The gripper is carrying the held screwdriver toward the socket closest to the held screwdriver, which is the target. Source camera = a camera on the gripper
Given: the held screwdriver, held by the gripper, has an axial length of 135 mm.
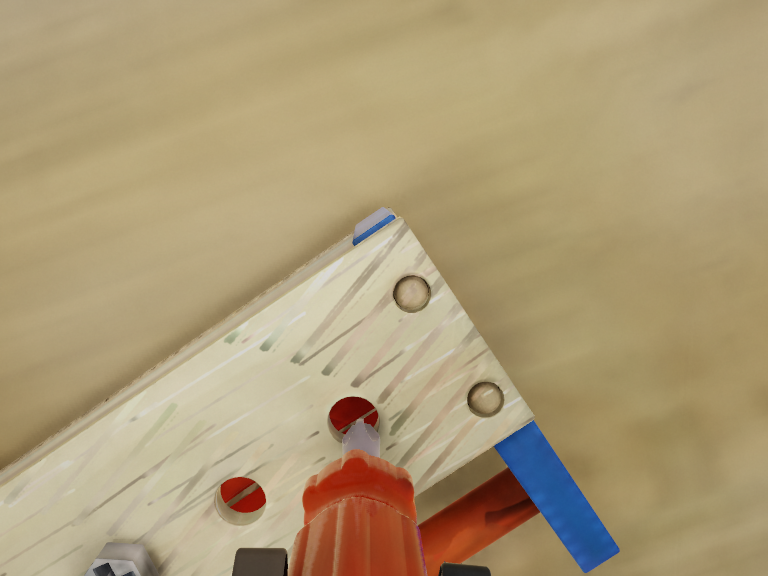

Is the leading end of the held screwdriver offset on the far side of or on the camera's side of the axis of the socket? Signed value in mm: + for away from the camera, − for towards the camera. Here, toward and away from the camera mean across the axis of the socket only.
+2

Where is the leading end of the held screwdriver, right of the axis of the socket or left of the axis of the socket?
right
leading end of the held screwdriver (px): [361, 426]
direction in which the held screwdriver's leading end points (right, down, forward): [-0.03, -0.13, 0.99]
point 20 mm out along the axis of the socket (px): [352, 444]
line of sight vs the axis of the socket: 17 degrees

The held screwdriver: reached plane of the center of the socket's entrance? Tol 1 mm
yes
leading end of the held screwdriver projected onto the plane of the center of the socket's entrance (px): [361, 426]
